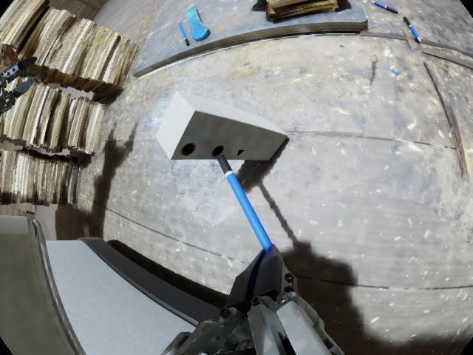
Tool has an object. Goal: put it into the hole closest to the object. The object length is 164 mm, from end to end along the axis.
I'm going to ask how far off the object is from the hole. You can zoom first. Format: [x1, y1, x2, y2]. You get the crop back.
[170, 120, 270, 220]
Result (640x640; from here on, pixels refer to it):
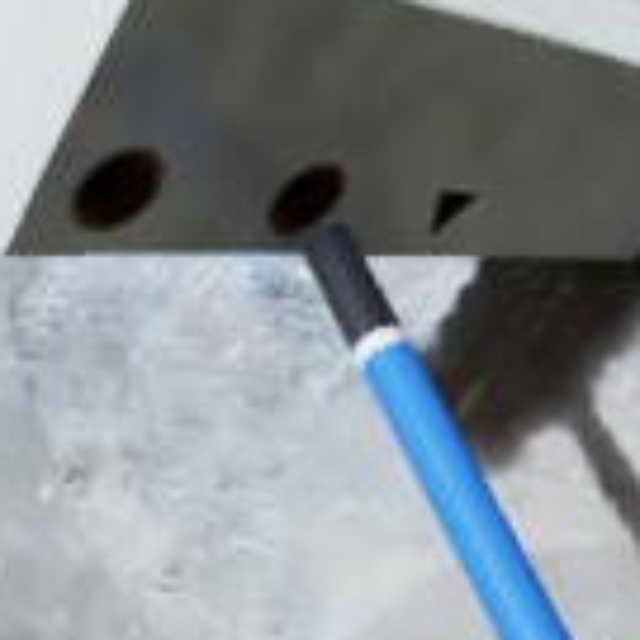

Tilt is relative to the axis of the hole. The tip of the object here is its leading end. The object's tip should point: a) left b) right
a

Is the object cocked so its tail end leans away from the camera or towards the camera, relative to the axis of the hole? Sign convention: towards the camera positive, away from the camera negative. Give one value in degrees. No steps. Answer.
+4.9

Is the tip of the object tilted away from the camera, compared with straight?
Yes

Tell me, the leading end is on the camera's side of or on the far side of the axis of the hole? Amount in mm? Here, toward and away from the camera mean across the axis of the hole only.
6.0 mm to the far side

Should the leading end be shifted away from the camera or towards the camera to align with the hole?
Towards
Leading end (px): (321, 234)
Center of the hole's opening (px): (307, 199)
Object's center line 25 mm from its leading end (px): (395, 375)
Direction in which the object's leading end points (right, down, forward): [-0.42, -0.78, 0.47]
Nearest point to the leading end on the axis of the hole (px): (315, 209)
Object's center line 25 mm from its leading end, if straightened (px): (429, 359)
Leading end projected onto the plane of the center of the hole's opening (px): (313, 225)
